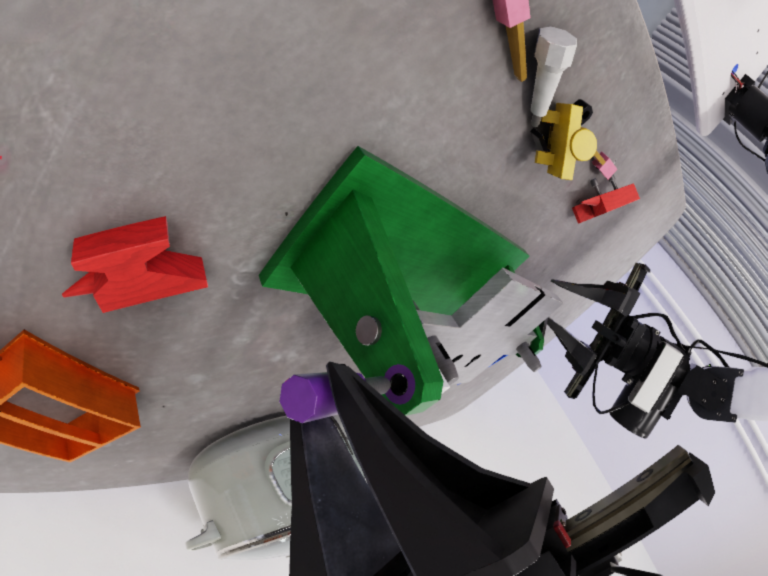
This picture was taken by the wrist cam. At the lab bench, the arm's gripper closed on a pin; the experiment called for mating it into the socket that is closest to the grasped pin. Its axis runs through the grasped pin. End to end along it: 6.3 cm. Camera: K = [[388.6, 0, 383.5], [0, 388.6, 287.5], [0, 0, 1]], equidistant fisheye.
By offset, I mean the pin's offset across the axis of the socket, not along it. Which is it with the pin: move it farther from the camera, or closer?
Move it closer to the camera, 4 mm.
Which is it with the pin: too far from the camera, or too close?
Too far from the camera, 4 mm.
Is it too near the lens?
No
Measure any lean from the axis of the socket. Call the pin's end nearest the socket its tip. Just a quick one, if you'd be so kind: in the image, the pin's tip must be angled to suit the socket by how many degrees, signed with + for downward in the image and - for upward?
+3°
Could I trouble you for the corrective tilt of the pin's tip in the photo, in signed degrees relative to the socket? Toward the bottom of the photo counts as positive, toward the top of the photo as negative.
+3°
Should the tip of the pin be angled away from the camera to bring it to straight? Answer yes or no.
no
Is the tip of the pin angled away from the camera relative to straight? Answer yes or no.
yes
